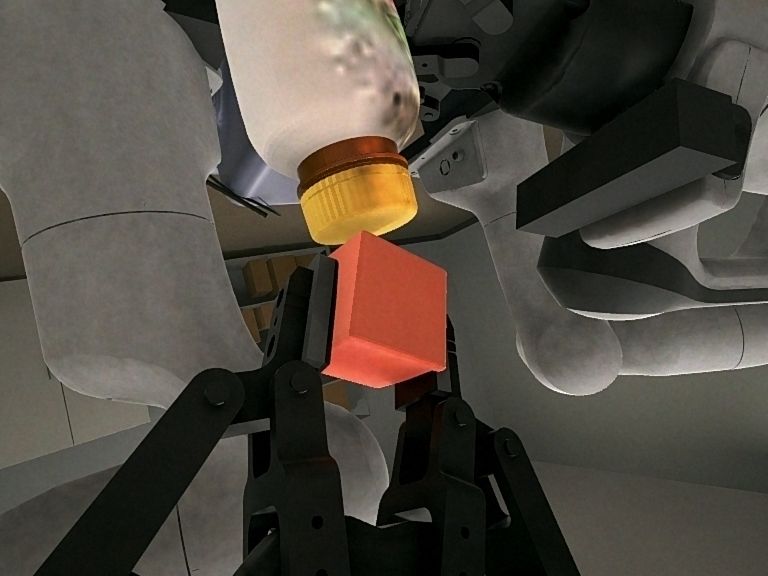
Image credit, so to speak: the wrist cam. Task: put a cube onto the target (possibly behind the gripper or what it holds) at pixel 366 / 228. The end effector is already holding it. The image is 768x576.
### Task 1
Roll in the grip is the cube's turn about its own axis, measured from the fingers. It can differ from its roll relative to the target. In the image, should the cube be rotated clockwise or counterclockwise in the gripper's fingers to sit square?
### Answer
counterclockwise
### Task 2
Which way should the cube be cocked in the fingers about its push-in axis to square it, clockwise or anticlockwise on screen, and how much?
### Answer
anticlockwise, 8°
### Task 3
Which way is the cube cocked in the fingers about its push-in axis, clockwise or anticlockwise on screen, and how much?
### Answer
clockwise, 8°
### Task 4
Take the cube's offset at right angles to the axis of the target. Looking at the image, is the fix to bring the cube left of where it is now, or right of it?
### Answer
The fix is to bring it right.
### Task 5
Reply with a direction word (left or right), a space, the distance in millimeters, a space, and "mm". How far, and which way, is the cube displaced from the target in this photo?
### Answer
left 0.7 mm
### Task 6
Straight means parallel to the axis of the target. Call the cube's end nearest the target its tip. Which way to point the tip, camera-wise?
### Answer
Toward the camera.
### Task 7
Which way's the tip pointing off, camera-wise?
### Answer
Away from the camera.
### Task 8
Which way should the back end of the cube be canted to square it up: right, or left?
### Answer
It should be canted right.
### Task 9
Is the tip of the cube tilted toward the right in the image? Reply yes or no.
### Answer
yes
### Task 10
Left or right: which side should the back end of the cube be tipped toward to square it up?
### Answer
Right
